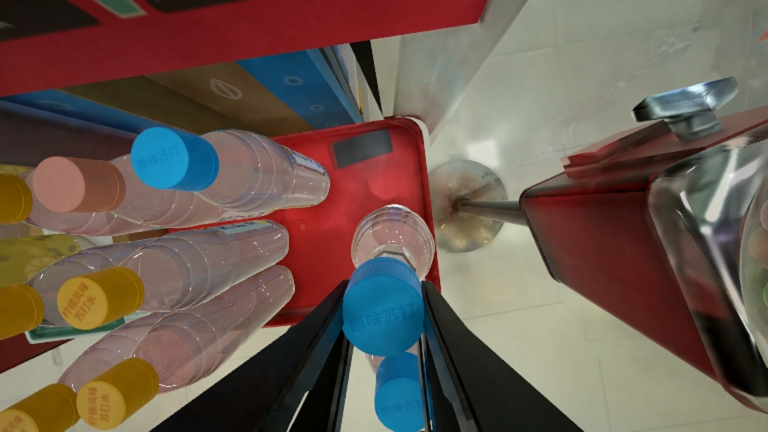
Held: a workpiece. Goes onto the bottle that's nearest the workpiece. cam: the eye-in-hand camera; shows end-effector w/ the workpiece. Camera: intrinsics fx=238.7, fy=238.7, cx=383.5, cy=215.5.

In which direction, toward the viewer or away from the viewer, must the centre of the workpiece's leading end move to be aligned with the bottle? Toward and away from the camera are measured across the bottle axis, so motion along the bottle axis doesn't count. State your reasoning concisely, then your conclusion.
Leading end at (384, 292), bottle at (390, 275)
Gap along the axis ≈ 15.5 mm
Pushed straight on, it lands at (386, 280)
Its miss has a component of 5.0 px away from the viewer
Scale that way ≈ 2.02 px/mm
Offset = 5.0 / 2.02 = 2.5 mm
Final answer: Toward
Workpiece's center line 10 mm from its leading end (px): (383, 304)
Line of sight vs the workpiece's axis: 25 degrees
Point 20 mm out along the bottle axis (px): (388, 291)
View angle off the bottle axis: 18 degrees
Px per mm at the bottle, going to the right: 2.1
